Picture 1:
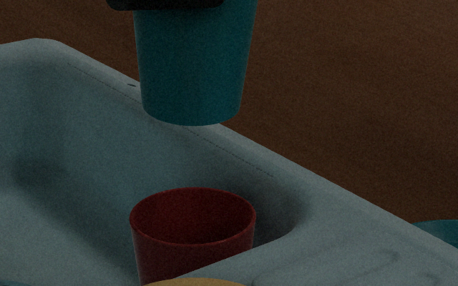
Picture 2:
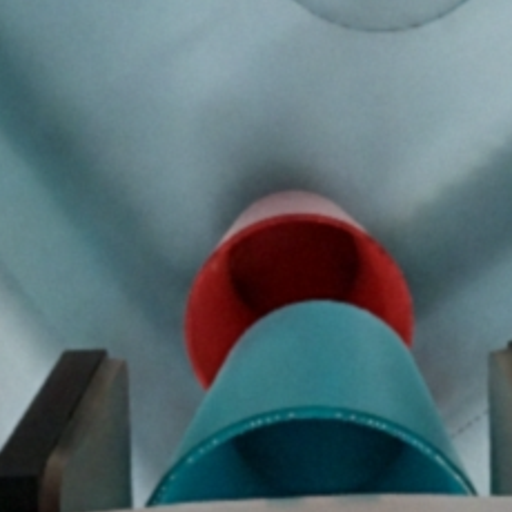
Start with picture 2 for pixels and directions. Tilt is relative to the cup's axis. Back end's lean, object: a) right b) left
b
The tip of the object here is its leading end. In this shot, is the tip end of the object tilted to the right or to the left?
It's tilted to the right.
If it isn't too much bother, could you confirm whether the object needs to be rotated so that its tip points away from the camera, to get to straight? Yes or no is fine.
Yes
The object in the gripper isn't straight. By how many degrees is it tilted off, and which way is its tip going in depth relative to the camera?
3°, tip toward the camera
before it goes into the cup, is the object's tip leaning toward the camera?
yes
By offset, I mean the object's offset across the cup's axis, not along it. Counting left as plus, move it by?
2.0 mm
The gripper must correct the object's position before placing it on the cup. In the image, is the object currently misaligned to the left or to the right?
To the right
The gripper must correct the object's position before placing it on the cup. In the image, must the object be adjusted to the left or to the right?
To the left
